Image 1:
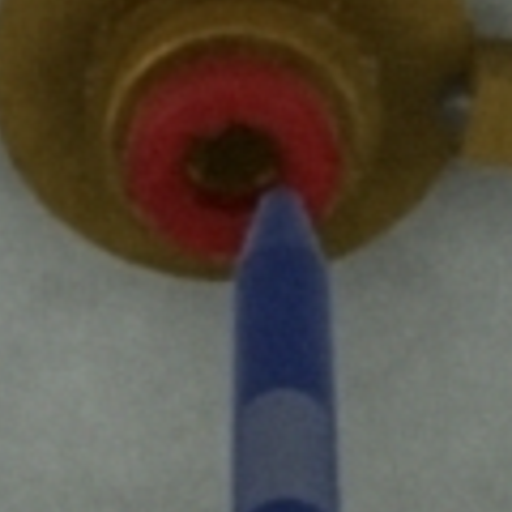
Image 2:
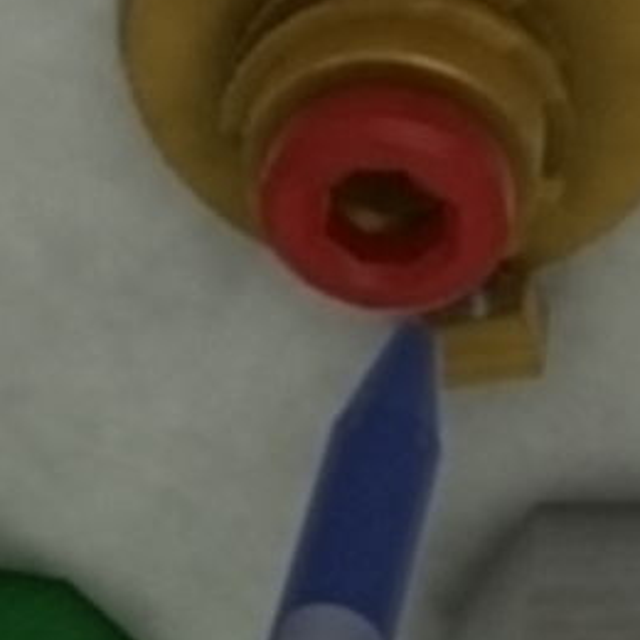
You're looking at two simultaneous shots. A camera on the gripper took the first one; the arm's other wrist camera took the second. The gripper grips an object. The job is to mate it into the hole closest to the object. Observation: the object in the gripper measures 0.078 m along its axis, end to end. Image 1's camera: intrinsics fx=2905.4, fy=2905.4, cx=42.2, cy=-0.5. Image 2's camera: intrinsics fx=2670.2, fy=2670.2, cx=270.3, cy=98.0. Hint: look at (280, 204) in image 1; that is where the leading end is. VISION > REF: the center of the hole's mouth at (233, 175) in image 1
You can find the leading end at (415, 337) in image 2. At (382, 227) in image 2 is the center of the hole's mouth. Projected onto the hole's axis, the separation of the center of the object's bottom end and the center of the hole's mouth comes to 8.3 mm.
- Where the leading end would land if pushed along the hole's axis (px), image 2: (426, 259)
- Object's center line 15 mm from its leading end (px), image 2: (373, 491)
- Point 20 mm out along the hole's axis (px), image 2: (350, 422)
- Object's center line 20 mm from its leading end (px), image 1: (283, 356)
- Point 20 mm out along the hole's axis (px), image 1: (238, 302)
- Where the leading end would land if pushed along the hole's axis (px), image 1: (277, 155)

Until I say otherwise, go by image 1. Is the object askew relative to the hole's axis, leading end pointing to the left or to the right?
Right

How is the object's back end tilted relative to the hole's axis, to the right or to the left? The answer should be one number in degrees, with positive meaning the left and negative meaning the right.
2

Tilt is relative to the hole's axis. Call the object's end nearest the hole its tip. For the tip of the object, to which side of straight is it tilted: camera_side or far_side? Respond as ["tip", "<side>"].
["tip", "camera_side"]

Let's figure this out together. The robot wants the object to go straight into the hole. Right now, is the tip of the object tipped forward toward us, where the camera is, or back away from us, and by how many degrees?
Forward toward us, 5 degrees.
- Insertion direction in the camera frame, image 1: [0.04, -0.44, 0.90]

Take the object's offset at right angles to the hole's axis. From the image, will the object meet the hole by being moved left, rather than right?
Yes

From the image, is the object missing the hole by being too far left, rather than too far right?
No

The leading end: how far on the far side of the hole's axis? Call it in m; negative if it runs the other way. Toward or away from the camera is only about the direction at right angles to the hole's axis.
-0.0018

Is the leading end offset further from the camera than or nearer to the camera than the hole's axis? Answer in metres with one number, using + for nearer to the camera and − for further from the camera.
0.0018

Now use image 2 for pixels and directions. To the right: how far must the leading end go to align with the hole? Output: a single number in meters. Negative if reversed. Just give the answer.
-0.0035

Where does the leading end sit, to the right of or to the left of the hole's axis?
Right
